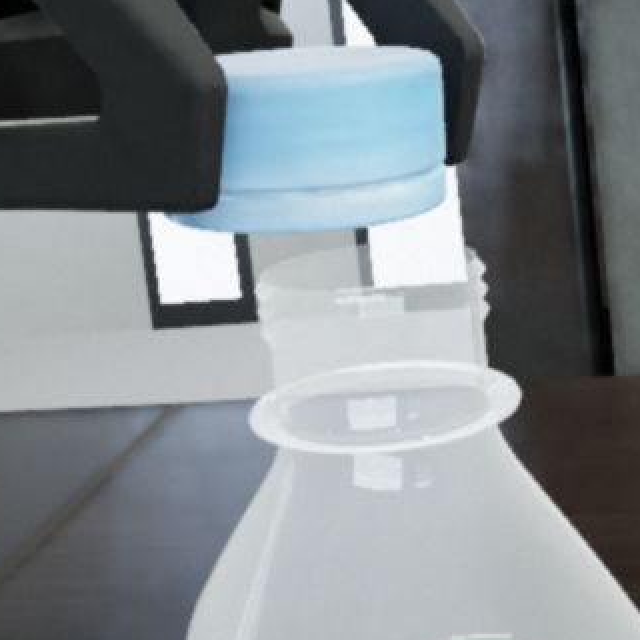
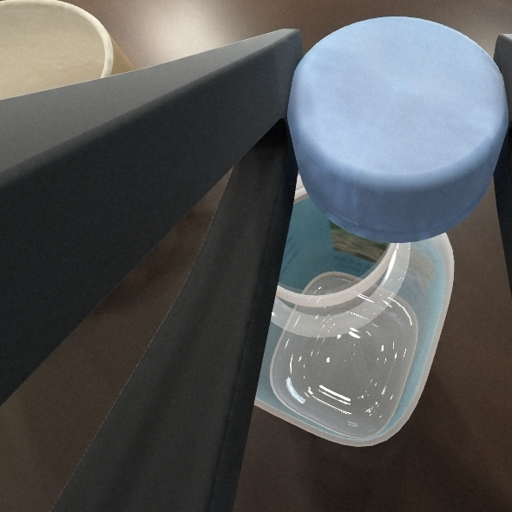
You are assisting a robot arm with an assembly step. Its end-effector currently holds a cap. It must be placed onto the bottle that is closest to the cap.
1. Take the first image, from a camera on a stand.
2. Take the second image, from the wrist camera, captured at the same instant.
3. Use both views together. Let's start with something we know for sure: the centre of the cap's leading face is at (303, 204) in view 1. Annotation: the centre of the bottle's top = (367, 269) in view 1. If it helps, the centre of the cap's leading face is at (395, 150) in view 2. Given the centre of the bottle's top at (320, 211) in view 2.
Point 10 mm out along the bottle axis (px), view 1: (358, 185)
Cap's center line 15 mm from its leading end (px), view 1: (295, 65)
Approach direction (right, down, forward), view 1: [0.13, 0.98, 0.15]
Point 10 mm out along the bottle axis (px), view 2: (316, 186)
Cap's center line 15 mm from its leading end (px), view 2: (398, 90)
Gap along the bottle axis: 10 mm
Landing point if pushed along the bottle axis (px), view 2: (393, 178)
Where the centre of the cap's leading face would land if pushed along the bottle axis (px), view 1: (315, 297)

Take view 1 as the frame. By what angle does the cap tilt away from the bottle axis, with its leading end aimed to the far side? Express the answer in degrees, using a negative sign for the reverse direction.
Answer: 3

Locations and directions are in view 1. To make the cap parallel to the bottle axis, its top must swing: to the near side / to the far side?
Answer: Far side

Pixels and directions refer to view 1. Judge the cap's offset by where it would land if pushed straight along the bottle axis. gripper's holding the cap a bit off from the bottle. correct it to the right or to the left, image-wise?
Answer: to the right

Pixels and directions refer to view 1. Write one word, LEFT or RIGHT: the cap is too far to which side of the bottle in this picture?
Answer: LEFT

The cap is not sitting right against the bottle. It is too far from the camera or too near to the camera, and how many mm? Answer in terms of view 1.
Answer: Too near to the camera, by 12 mm.
